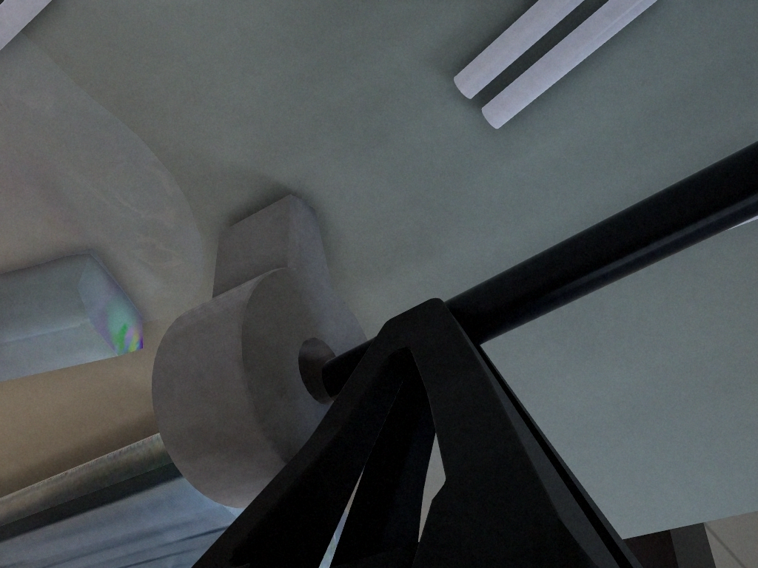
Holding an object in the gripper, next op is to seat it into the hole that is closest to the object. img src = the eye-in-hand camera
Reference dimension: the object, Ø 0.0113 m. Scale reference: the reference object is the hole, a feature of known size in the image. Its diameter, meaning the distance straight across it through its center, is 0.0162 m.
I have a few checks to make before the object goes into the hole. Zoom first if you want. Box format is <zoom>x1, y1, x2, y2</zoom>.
<zoom>230, 230, 530, 530</zoom>
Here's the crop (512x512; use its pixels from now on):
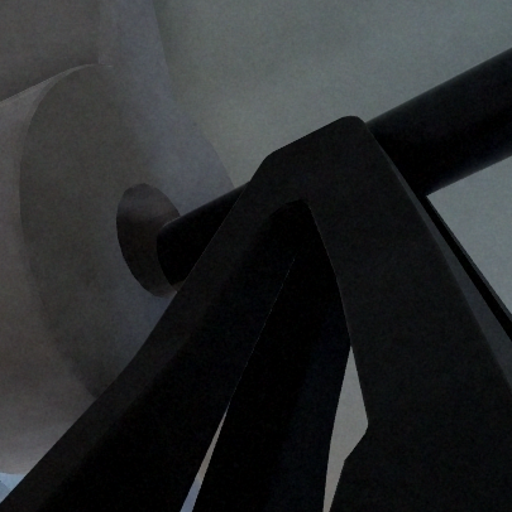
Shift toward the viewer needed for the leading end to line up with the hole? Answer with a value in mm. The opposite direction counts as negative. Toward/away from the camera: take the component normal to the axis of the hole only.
0.4
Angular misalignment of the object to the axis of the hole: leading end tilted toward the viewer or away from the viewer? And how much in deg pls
Toward, 1°
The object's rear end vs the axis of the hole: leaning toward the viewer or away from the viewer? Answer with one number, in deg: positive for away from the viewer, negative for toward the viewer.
1
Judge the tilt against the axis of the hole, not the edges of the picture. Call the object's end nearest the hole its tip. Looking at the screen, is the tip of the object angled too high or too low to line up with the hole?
Too low
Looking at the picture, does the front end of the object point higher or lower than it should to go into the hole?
lower
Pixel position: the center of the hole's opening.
(155, 239)
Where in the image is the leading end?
(184, 261)
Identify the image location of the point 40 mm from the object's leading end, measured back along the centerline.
(440, 136)
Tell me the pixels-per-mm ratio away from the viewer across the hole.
4.2
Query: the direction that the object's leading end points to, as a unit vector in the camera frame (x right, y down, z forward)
[-0.79, 0.44, 0.42]
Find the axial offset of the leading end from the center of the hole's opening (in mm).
3.0 mm
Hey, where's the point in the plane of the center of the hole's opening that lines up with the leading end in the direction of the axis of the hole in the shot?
(166, 267)
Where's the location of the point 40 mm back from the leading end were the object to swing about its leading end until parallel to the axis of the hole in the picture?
(452, 170)
